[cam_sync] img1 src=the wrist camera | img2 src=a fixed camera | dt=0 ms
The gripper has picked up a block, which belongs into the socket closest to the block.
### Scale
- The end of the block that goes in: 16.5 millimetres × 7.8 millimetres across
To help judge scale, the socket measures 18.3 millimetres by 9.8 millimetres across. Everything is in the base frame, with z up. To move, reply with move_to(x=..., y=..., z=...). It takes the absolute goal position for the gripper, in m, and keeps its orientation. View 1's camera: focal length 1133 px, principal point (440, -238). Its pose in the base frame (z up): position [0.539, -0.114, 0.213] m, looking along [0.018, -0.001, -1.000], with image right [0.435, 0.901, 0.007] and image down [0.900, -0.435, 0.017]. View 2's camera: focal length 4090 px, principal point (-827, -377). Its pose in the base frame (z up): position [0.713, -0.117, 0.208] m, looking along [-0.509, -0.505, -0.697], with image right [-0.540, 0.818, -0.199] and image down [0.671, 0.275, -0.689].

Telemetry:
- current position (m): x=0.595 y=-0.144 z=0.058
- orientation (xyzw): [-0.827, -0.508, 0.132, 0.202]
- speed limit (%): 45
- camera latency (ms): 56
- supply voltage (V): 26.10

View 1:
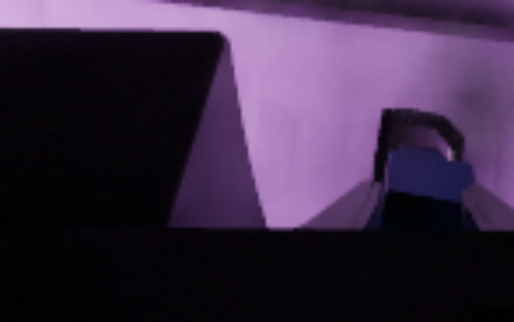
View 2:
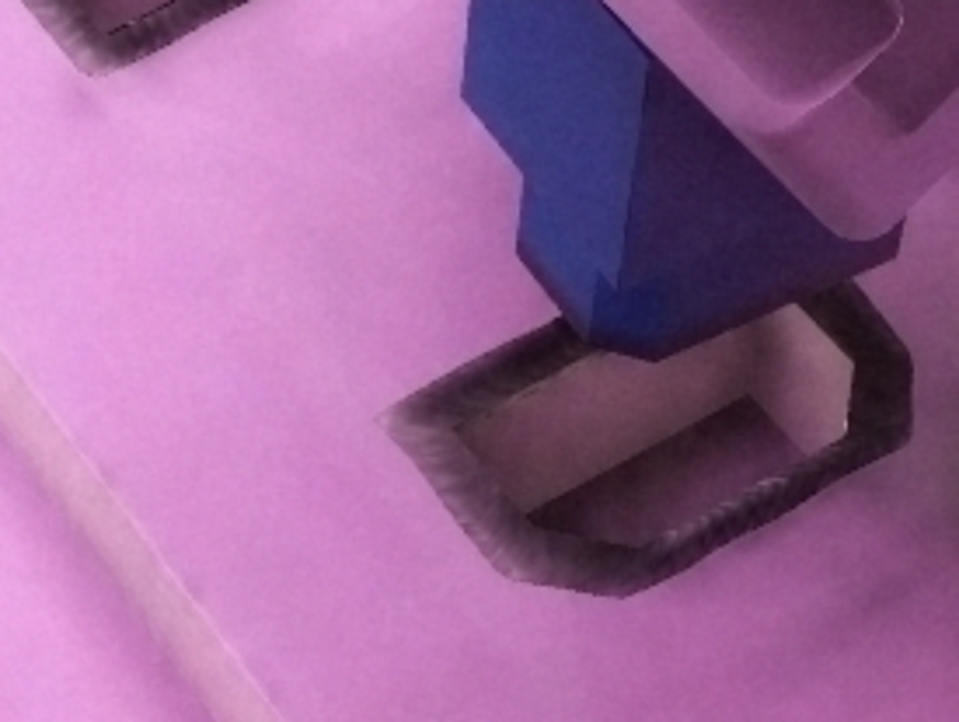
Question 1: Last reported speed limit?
45%
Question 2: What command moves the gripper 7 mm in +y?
move_to(x=0.595, y=-0.137, z=0.058)
